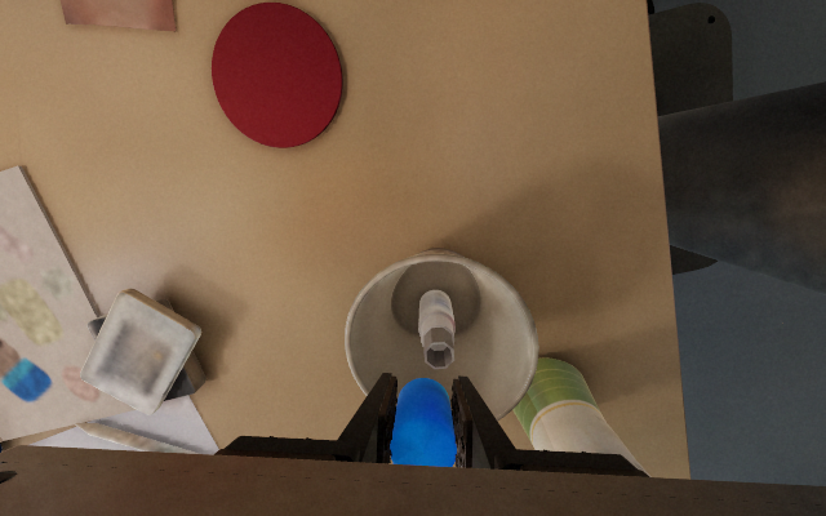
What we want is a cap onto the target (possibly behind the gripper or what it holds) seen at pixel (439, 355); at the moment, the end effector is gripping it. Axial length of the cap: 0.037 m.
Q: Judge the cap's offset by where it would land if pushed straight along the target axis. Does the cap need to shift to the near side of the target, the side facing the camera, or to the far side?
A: far

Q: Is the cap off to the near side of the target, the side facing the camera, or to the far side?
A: near

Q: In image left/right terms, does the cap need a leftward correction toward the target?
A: No

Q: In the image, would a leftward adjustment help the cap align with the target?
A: No

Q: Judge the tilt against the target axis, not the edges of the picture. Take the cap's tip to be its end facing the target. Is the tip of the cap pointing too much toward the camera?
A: No

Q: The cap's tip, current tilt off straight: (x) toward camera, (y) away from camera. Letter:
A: y

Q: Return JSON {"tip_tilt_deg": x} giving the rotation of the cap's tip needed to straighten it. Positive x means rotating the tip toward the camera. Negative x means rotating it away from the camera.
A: {"tip_tilt_deg": 11.1}
